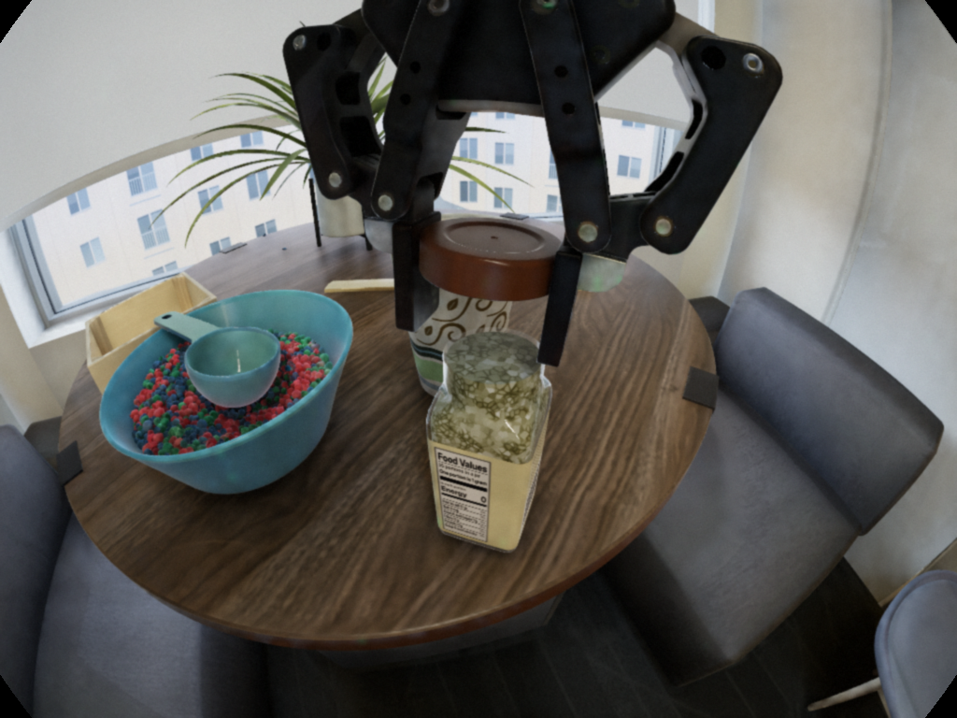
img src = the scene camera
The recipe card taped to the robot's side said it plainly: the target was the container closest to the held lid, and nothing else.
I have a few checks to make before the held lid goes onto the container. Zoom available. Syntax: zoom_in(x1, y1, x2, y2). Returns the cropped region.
zoom_in(330, 160, 590, 420)
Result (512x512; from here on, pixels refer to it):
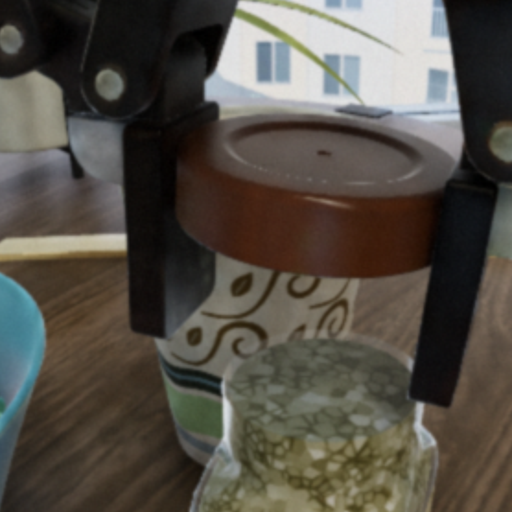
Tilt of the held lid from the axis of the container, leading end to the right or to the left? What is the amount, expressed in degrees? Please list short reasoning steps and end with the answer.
Leading end at (316, 217)
10 mm back along its center line: (323, 158)
If it were straight, that would be at (317, 158)
The difference has a component of 5.3 px to the right
At about 6.46 px/mm, that's 5.3 / 6.46 = 0.8 mm
Its rear end leans asin(0.8 / 10) = 5° that way, so its leading end points to the left
Answer: 5° left
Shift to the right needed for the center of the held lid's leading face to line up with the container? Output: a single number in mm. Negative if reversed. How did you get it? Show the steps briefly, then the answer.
Leading end at (316, 217), container at (324, 378)
Gap along the axis ≈ 31.1 mm
Pushed straight on, it lands at (313, 378)
Its miss has a component of 11.7 px to the left
Scale that way ≈ 5.55 px/mm
Offset = 11.7 / 5.55 = 2.1 mm
Answer: +2.1
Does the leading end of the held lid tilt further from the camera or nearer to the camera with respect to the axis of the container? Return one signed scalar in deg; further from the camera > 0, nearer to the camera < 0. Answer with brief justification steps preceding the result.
Leading end at (316, 217)
10 mm back along its center line: (323, 158)
If it were straight, that would be at (317, 158)
The difference has a component of 0.2 px nearer to the camera
At about 1.89 px/mm, that's 0.2 / 1.89 = 0.1 mm
Its rear end leans asin(0.1 / 10) = 1° that way, so its leading end points further from the camera
Answer: +1
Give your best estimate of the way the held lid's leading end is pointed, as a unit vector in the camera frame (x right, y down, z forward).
[-0.09, 0.81, 0.58]
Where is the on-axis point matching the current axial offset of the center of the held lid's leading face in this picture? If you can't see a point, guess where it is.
(329, 217)
